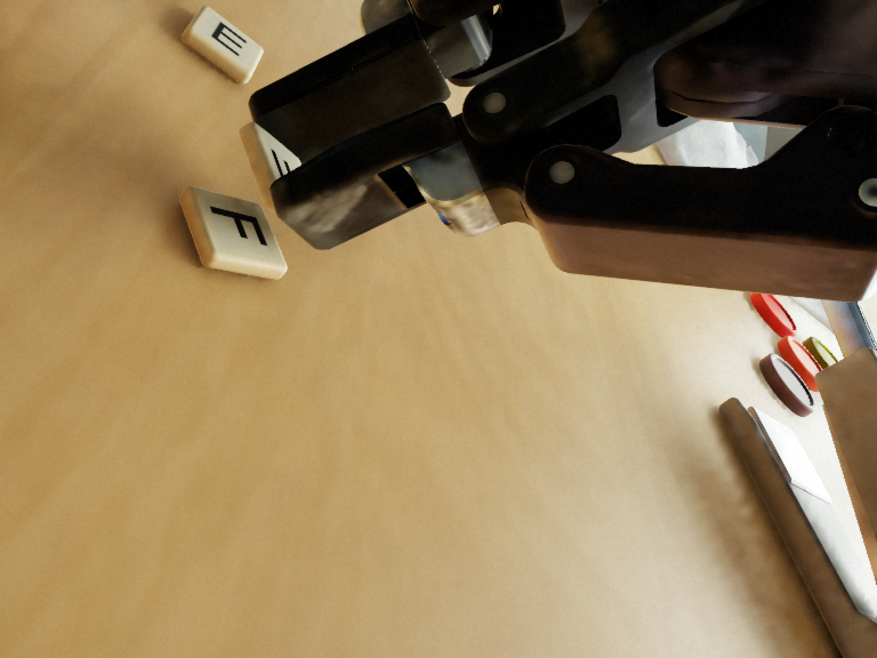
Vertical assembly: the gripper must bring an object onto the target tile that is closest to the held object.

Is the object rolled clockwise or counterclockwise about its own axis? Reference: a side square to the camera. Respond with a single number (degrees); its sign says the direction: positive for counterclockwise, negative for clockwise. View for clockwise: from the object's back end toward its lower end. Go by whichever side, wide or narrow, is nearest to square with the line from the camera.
-30

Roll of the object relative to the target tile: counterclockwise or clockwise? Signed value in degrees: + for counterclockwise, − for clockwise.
9

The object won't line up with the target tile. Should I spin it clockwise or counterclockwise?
Spin it 9° clockwise.

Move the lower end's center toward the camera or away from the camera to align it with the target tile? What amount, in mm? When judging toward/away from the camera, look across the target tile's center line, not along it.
toward, 10.0 mm

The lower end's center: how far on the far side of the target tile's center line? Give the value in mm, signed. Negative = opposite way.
10.0

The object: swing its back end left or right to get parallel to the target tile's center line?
left

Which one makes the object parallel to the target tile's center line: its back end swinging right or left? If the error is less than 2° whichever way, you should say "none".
left

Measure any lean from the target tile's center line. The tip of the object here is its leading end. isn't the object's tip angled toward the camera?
yes

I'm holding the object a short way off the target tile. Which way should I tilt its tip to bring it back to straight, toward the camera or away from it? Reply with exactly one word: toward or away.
away

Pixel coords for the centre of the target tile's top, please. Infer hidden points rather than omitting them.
(239, 226)

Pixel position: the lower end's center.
(273, 182)

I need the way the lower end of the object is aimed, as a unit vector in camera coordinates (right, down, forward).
[-0.88, 0.42, 0.24]

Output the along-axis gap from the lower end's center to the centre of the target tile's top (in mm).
7.1 mm

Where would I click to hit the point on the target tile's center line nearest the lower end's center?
(258, 203)

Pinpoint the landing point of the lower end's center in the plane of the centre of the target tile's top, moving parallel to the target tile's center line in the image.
(254, 205)
